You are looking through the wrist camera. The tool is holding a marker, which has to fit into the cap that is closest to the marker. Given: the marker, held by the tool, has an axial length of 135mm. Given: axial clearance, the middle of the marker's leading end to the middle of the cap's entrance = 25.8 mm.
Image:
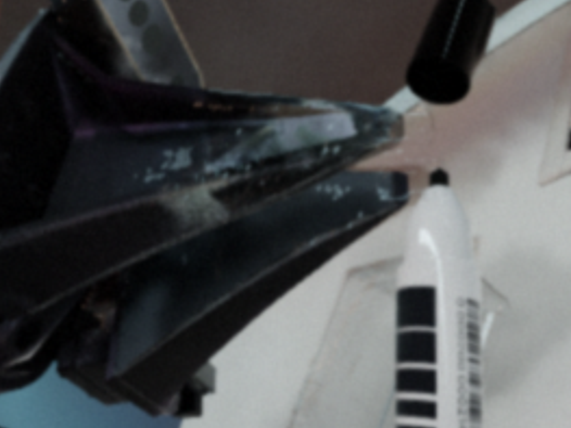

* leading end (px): [439, 167]
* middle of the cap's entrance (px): [437, 81]
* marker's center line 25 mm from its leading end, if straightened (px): [410, 269]
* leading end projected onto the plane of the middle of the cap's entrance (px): [464, 86]
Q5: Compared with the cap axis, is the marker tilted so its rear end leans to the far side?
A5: yes
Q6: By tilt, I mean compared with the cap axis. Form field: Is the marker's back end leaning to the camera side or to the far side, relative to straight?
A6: The back end leans 7.2° to the far side.
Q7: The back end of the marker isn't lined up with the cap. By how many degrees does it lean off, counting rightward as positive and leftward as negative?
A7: +13.3°
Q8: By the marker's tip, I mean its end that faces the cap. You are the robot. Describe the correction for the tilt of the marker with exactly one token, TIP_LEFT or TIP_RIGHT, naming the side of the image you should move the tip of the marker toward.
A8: TIP_RIGHT
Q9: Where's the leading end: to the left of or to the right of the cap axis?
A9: right
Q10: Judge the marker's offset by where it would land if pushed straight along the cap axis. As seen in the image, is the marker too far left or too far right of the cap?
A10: Too far right
